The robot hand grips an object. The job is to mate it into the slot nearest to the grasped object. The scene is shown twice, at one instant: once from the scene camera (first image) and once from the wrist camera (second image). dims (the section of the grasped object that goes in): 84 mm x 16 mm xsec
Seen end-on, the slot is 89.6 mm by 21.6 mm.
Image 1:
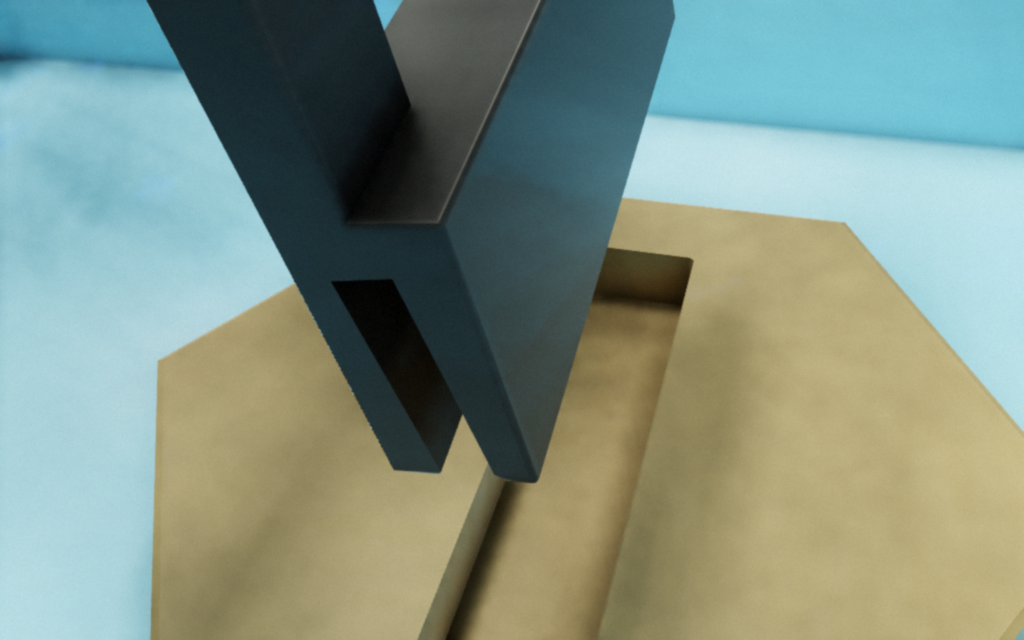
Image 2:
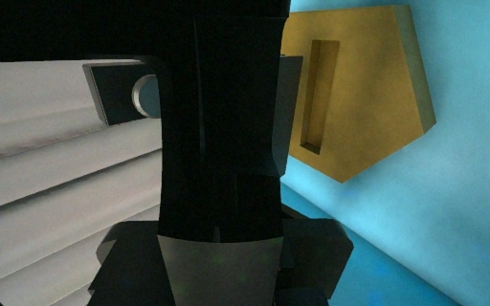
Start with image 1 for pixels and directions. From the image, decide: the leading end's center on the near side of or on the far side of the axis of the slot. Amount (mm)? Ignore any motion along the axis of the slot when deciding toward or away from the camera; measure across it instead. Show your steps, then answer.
Image 1: leading end at (560, 204), slot at (575, 429)
Image 2: leading end at (283, 120), slot at (316, 103)
Let g be the gap along the axis, d the offset away from image 1's camera, and s the offset to the right in image 1
s ≈ -1.1 mm
In image 1 it looks 28.2 mm out along the axis: 0.68 g + 0.73 d = 28.2
In image 2 it looks 2.2 mm across the axis (down is positive): 0.95 d - 0.32 s = 2.2
Solving: g = 39.4 mm, d = 1.9 mm
=> 1.9 mm to the far side

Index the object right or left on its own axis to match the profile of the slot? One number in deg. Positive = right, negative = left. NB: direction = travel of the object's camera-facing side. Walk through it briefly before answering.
Across its leading end, its midline runs from (500, 204) to (622, 203)
Matched to the slot, that would run from (500, 204) to (622, 203)
So it's rolled about 0°
=> 0

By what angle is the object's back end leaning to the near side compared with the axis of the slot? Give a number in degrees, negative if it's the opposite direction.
4

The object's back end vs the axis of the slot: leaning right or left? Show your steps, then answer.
Leading end at (560, 204)
20 mm back along its center line: (524, 68)
If it were straight, that would be at (554, 57)
The difference has a component of 30.4 px left
At about 8.89 px/mm, that's 30.4 / 8.89 = 3.4 mm
Its back end leans asin(3.4 / 20) = 10° that way, so its leading end points right
=> Left
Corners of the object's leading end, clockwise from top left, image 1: (573, 25), (676, 18), (538, 487), (390, 473)
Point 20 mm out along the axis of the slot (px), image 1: (572, 329)
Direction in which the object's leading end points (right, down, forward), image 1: [0.23, 0.69, 0.69]
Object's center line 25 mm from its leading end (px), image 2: (261, 130)
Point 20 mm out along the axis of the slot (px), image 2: (299, 110)
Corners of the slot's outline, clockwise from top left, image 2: (312, 39), (340, 40), (319, 155), (299, 146)
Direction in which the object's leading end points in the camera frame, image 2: [0.69, -0.33, 0.65]
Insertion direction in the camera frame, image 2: [0.78, -0.38, 0.49]
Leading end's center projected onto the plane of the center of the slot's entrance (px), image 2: (317, 106)
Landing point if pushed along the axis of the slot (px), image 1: (567, 420)

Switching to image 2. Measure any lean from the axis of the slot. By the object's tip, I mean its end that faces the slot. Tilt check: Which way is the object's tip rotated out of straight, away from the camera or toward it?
The tip is rotated 11° away from the camera.

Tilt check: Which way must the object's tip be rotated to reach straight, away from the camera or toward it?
The tip must be rotated 11° toward the camera.
